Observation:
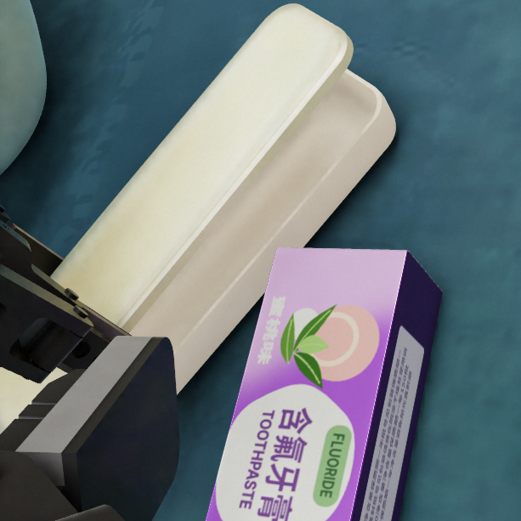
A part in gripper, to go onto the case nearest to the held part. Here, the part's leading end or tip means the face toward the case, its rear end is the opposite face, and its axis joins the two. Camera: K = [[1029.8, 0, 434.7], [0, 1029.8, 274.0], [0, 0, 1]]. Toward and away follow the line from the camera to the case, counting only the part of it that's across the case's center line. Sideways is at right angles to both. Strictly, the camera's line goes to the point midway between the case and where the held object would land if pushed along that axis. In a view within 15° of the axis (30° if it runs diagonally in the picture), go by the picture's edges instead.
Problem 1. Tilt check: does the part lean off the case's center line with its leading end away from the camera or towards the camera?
Towards
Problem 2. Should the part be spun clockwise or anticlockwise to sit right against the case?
anticlockwise
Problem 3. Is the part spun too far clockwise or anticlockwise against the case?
clockwise
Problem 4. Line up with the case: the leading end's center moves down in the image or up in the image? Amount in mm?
0.2 mm up
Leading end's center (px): [163, 222]
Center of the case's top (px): [200, 251]
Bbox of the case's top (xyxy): [17, 59, 380, 463]
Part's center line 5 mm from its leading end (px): [154, 215]
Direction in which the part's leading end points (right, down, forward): [0.47, 0.43, 0.77]
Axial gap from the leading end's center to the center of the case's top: 26.5 mm
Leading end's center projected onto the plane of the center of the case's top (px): [199, 251]
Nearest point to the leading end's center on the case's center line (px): [163, 221]
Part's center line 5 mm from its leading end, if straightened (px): [155, 216]
